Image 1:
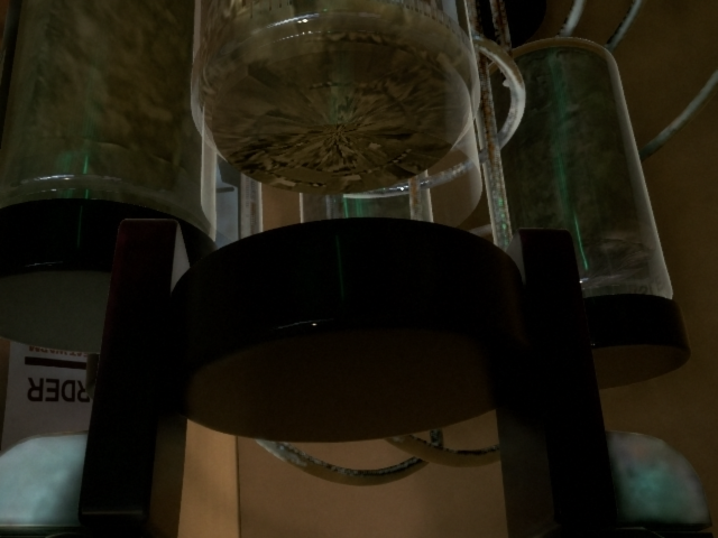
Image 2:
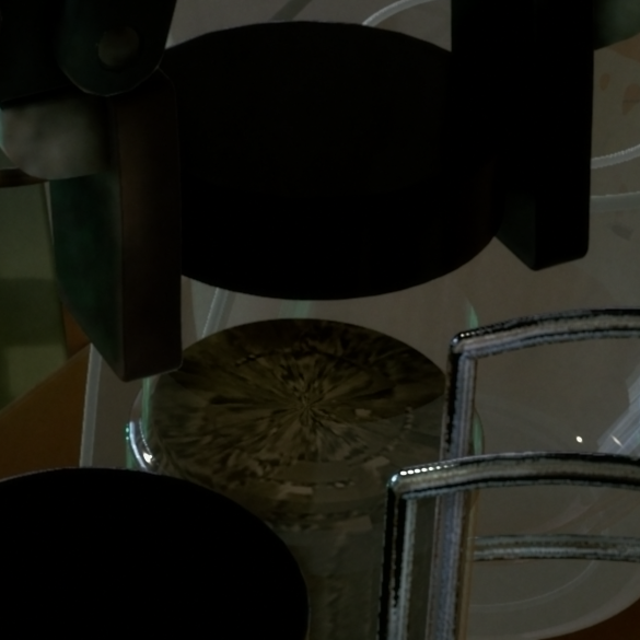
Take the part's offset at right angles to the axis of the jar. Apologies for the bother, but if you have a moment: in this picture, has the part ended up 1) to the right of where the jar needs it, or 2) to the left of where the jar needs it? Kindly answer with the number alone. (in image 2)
2

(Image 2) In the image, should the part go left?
No

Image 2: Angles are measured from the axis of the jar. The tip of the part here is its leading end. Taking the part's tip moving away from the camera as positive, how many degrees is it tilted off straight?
-3°

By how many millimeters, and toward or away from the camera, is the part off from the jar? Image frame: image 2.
2 mm away from the camera.

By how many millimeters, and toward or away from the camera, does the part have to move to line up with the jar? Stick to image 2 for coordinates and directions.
2 mm toward the camera.

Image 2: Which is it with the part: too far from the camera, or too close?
Too far from the camera, 2 mm.
